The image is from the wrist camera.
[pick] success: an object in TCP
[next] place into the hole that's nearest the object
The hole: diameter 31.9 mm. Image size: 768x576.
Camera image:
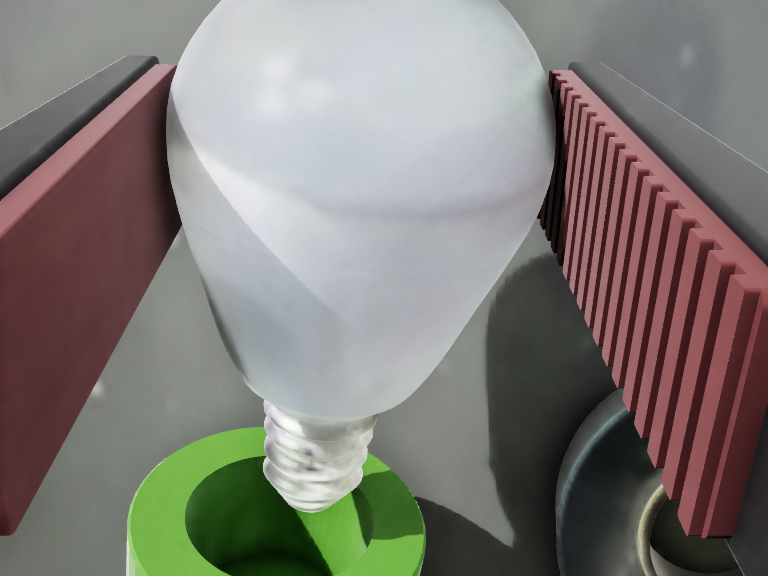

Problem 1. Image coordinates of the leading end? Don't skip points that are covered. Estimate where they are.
[308, 502]
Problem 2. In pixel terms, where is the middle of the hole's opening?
[281, 514]
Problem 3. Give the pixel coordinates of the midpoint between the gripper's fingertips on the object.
[364, 139]
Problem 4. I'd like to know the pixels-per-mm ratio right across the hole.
5.9
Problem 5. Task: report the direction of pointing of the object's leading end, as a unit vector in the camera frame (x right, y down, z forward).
[-0.15, 0.92, 0.37]
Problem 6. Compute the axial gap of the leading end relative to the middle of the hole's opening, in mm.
3.4
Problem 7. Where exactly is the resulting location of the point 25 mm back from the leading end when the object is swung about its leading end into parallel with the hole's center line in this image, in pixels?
[326, 378]
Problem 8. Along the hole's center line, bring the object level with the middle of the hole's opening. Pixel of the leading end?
[306, 518]
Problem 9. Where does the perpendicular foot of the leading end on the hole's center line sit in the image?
[283, 499]
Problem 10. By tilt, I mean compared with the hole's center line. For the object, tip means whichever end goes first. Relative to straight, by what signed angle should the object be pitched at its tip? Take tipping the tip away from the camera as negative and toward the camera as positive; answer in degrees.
-4.8°
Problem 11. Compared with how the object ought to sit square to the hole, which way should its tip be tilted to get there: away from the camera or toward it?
Away from the camera
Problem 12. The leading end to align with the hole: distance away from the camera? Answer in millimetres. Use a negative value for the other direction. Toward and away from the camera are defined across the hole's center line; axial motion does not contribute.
0.2
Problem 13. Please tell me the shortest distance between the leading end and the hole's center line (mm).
4.3
